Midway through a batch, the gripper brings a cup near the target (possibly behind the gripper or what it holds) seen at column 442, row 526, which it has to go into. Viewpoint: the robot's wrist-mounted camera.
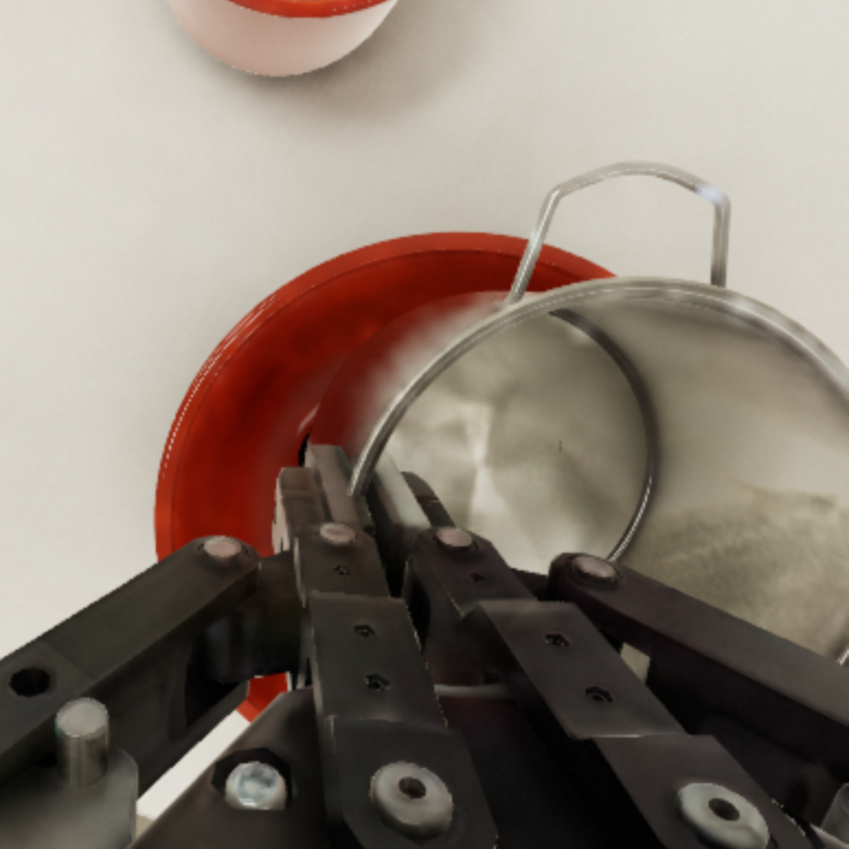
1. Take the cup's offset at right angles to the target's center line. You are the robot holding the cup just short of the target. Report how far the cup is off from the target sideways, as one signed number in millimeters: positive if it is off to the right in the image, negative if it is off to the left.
+3.7 mm

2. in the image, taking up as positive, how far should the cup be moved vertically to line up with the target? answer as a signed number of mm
-20.2 mm
